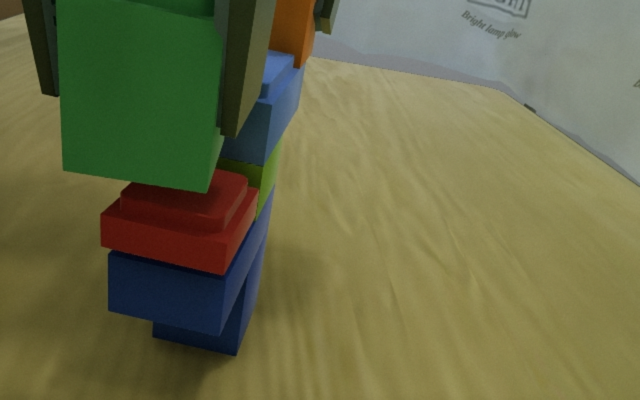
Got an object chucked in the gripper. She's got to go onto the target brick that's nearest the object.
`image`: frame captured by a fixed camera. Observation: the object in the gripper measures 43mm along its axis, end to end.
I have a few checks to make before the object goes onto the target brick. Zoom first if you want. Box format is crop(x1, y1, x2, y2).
crop(30, 0, 350, 320)
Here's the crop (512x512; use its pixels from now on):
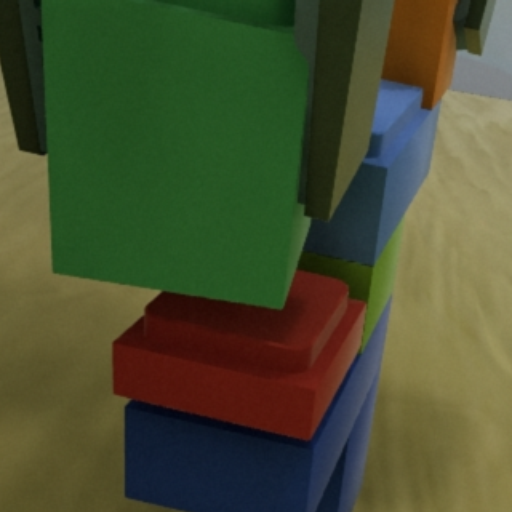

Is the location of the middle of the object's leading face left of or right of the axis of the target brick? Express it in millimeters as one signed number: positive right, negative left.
-9.3

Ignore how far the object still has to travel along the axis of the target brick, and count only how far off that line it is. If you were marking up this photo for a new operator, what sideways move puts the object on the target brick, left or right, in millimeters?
Right, 9.3 mm

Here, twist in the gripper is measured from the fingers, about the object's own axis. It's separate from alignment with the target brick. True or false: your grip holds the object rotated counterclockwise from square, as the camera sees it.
True

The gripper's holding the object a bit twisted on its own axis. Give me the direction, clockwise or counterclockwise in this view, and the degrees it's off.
Counterclockwise, 8.8°

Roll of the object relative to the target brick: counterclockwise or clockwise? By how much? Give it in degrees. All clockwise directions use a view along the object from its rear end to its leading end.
10.3 degrees counterclockwise

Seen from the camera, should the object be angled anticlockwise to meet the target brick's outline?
No

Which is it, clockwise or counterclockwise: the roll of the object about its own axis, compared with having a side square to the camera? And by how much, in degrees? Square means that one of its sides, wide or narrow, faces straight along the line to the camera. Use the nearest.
12.4 degrees clockwise

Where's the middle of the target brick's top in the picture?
(254, 295)

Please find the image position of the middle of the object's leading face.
(196, 246)

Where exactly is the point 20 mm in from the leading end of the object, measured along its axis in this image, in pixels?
(203, 124)

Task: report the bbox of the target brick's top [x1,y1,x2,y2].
[134, 247, 354, 351]

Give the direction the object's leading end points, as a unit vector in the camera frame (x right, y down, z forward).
[-0.20, 0.86, 0.47]

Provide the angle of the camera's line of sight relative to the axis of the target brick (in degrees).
62.8

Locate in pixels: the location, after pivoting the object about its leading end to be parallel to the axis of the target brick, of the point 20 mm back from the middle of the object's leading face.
(201, 122)

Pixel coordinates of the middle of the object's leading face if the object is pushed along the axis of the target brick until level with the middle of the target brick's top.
(195, 287)

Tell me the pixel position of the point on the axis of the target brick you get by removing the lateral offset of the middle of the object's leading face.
(257, 254)
